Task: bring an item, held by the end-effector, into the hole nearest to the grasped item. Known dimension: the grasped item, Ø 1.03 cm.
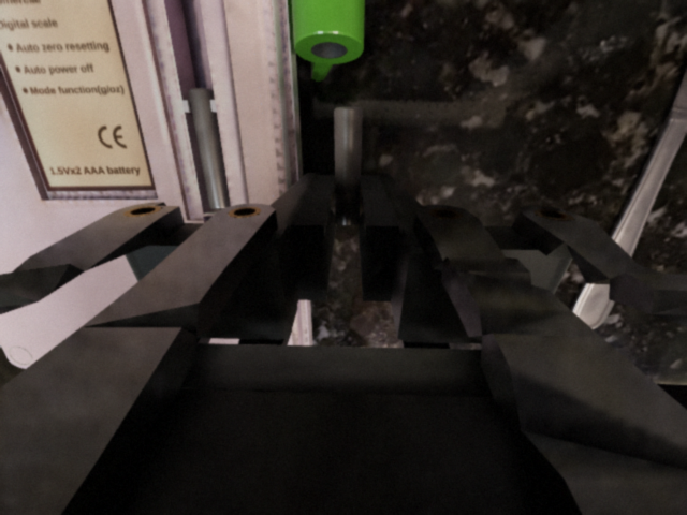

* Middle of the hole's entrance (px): (329, 50)
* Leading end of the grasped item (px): (348, 107)
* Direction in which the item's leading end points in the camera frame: [0.00, -0.90, -0.43]
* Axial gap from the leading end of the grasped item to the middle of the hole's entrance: 17.7 mm
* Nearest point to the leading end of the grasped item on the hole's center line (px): (330, 108)
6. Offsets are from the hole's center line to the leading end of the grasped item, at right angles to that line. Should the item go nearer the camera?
No
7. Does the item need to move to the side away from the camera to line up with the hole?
Yes
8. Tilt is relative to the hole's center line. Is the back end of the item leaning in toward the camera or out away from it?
away
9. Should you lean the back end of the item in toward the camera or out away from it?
toward
